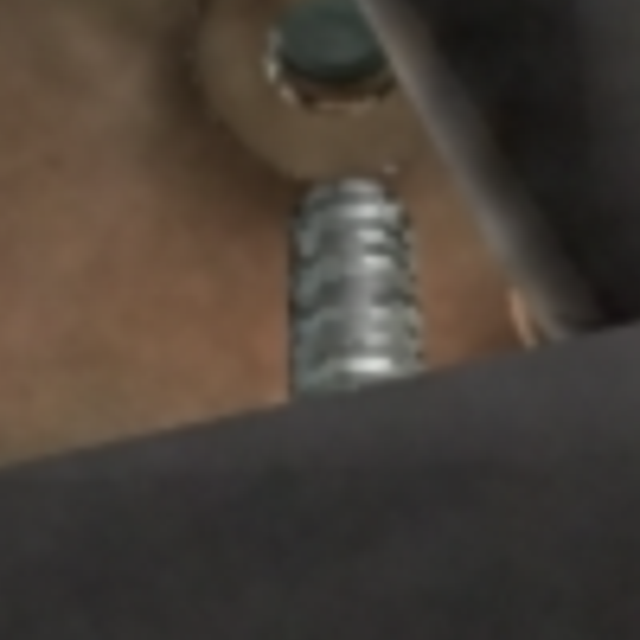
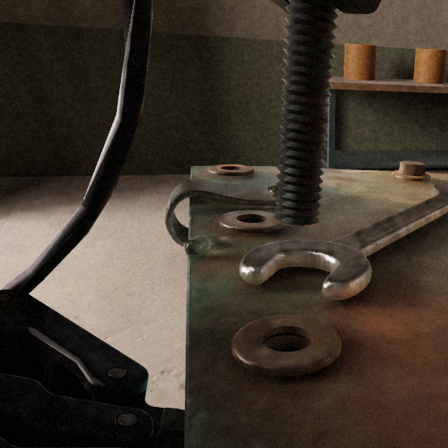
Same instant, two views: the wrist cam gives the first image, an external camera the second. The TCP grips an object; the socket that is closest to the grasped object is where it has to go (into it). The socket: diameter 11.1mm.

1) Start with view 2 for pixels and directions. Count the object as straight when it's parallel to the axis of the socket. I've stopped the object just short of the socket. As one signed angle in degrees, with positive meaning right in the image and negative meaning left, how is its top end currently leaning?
2.5°
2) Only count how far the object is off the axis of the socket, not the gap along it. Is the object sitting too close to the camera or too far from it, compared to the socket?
Too far
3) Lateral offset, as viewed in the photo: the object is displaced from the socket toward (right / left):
Right
